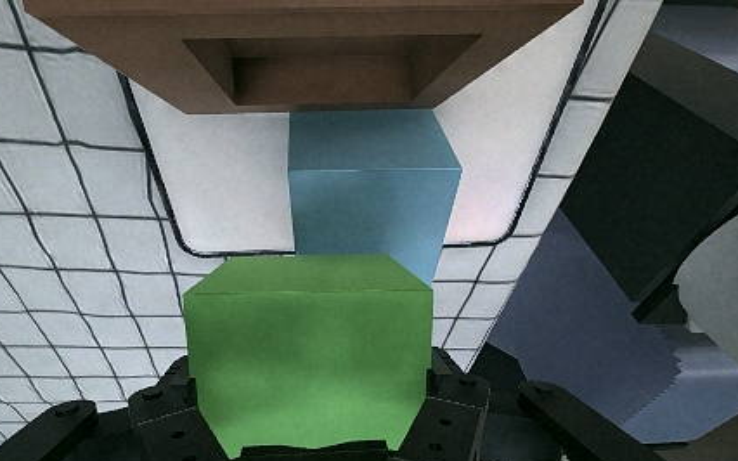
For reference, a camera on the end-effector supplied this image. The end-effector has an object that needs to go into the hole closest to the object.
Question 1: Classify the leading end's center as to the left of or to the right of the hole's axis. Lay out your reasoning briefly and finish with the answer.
Leading end at (310, 267), hole at (328, 78)
Gap along the axis ≈ 64.4 mm
Pushed straight in, it lands at (301, 78)
Its miss has a component of 27.4 px to the left
Scale that way ≈ 2.97 px/mm
Offset = 27.4 / 2.97 = 9.2 mm
So: left
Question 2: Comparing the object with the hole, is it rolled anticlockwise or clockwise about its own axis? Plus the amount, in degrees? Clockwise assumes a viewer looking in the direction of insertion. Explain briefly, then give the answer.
Across its leading end, its midline runs from (211, 270) to (406, 265)
Matched to the hole, that would run from (211, 270) to (406, 265)
So it's rolled about 0°
So: 0 deg
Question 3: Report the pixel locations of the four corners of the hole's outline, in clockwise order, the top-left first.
(179, 39), (484, 33), (411, 101), (235, 105)
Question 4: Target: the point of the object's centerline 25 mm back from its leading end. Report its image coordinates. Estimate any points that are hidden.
(312, 332)
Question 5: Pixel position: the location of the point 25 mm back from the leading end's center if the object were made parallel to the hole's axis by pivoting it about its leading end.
(313, 332)
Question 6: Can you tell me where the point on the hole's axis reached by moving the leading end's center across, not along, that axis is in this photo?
(335, 266)
